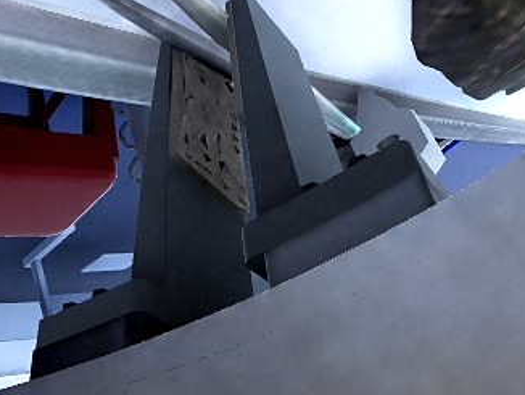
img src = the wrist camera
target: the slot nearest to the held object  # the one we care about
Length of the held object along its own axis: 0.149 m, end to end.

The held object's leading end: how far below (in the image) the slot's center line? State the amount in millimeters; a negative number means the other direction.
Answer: 0.9
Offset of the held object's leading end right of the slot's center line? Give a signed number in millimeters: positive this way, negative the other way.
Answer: -7.7
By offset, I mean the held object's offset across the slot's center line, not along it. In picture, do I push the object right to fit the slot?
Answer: Yes
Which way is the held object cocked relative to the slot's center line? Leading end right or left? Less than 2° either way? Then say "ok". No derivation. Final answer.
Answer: right
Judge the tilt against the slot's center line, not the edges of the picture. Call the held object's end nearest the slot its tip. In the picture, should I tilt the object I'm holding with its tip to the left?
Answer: Yes
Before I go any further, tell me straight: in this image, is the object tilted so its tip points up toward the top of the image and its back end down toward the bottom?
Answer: No
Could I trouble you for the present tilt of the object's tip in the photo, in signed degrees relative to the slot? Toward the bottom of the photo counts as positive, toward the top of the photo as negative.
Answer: +2°
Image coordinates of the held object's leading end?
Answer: [352, 134]
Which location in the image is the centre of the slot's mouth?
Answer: [388, 142]
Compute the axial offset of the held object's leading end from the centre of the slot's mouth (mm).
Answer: 24.3
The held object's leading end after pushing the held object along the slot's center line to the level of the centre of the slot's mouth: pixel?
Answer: [370, 146]
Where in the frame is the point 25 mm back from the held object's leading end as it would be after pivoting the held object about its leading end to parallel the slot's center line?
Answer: [330, 119]
